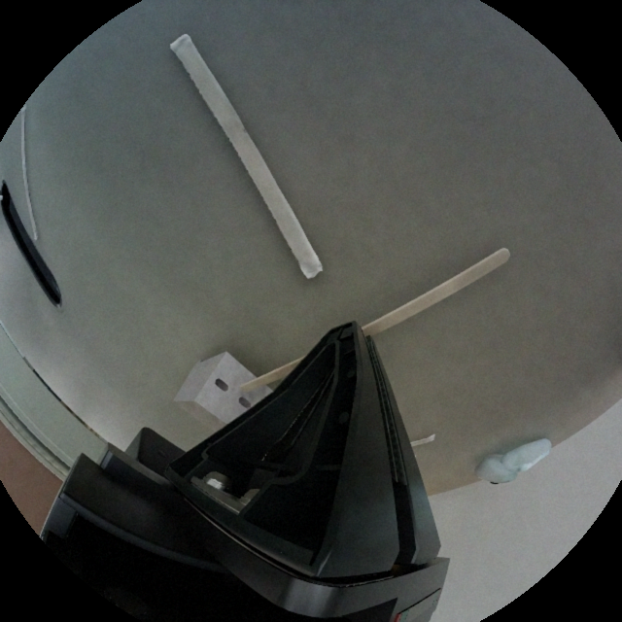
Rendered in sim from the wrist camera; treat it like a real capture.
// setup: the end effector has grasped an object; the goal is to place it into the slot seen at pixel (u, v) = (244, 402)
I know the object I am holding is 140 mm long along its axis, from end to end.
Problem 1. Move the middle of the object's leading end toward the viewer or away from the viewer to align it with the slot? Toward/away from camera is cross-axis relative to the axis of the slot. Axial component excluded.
Away
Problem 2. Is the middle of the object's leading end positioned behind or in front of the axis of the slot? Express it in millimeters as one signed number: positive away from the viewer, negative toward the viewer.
-3.5
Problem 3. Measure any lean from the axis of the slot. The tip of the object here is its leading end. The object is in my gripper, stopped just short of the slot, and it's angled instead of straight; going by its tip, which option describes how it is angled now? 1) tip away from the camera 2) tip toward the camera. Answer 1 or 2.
2
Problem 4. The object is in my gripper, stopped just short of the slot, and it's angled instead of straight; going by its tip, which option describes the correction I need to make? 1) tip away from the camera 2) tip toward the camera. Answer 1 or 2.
1
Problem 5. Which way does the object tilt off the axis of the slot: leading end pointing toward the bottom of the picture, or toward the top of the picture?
Down
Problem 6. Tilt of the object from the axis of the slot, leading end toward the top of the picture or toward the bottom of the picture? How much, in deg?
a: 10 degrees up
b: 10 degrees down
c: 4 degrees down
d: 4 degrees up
b
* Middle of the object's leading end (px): (241, 389)
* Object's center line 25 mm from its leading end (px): (271, 376)
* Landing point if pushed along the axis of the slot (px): (238, 390)
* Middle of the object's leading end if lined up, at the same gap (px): (248, 402)
